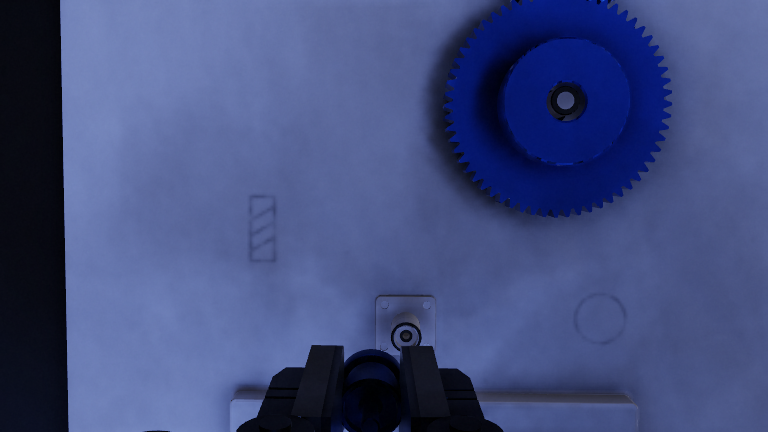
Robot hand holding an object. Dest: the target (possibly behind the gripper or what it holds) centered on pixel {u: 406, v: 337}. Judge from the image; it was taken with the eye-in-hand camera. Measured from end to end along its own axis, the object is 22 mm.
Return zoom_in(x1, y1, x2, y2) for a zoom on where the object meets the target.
zoom_in(290, 272, 450, 432)
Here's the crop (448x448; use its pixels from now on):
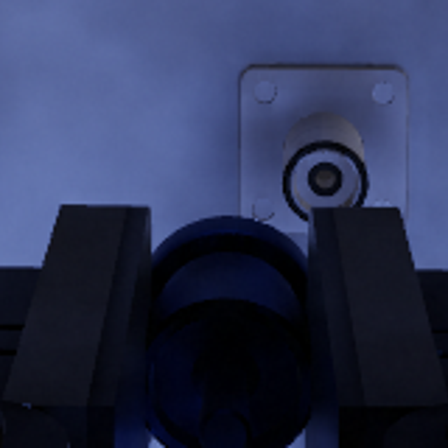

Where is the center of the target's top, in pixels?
[325, 184]

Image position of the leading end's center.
[228, 298]

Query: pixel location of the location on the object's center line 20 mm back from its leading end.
[224, 417]

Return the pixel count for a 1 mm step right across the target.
10.3

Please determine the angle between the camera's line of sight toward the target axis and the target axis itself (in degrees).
13 degrees

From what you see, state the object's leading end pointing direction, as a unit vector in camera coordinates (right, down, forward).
[0.00, -0.21, 0.98]

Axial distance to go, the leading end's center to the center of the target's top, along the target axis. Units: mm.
Can't tell exactly when looking along the axis: about 22 to 43 mm. A look from the side would help.

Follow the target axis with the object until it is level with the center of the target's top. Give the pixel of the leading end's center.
[240, 200]

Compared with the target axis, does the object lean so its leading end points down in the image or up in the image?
Up

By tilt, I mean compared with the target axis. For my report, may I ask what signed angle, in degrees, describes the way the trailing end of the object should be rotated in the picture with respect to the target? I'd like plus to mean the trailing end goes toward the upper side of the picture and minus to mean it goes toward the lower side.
+8°

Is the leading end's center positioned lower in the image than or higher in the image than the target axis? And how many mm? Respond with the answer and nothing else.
Lower, 1.6 mm

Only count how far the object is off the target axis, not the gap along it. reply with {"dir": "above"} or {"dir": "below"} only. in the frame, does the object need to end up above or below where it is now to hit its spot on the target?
{"dir": "above"}
